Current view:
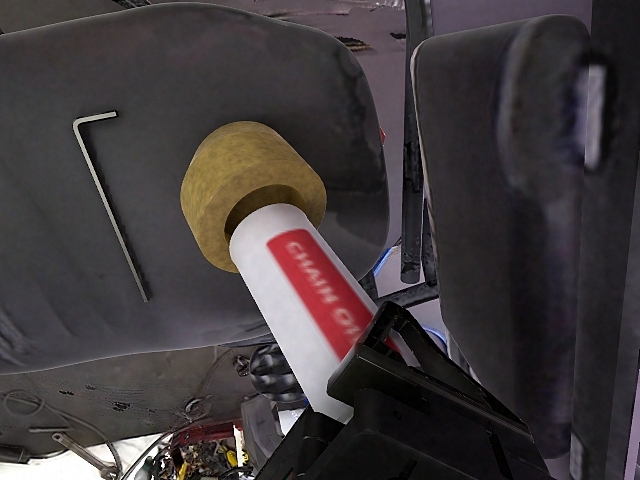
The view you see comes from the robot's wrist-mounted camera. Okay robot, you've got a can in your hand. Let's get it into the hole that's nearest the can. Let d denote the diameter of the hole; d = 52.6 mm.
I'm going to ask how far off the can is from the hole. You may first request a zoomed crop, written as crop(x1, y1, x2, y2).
crop(130, 130, 430, 430)
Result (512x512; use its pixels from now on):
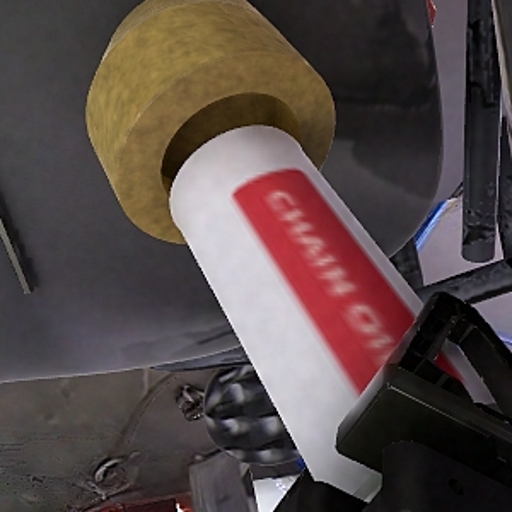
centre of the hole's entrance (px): [233, 157]
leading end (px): [238, 184]
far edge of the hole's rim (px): [261, 198]
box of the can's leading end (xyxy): [168, 124, 302, 238]
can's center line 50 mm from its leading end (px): [303, 283]
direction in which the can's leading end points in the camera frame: [-0.49, -0.62, 0.61]
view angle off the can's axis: 48 degrees
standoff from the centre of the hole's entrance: 0.35 cm
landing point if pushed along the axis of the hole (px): [234, 178]

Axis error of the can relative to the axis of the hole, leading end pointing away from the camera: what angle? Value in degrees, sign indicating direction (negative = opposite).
-1

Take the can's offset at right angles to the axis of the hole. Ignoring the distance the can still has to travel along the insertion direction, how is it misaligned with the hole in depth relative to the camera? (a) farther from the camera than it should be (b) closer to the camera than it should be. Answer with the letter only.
a

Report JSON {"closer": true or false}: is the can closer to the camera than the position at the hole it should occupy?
{"closer": false}
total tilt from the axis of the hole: 1 degree
